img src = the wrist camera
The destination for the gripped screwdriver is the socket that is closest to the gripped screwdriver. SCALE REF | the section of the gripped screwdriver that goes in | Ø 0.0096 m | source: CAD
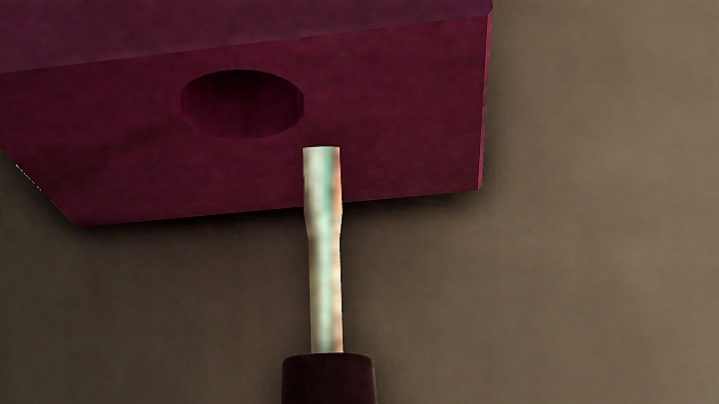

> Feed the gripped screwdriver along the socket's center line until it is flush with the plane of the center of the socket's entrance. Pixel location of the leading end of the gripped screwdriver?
(318, 78)
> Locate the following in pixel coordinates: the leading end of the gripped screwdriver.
(321, 147)
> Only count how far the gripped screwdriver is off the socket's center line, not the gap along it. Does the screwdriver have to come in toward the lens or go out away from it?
out
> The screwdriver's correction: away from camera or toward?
Away from the camera.
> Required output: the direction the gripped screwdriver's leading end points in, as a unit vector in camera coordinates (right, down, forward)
[-0.02, -0.98, 0.18]
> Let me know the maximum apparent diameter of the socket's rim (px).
131
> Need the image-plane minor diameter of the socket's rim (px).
70
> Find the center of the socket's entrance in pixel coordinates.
(241, 106)
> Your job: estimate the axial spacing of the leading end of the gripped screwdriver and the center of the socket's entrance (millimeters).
8.6
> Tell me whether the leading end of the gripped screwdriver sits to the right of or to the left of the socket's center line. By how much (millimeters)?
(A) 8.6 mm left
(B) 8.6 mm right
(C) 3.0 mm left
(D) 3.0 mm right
B
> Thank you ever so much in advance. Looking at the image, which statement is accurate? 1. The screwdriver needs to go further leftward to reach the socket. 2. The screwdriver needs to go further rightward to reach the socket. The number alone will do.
1
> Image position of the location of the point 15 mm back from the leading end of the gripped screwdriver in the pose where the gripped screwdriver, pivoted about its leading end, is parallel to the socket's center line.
(326, 281)
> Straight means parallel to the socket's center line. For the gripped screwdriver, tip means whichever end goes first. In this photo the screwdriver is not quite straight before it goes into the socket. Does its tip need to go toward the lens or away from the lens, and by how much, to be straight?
Away from the lens, 10°
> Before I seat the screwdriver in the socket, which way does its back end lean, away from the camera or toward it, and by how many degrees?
Away from the camera, by 10 degrees.
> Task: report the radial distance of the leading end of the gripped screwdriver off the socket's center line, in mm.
10.2
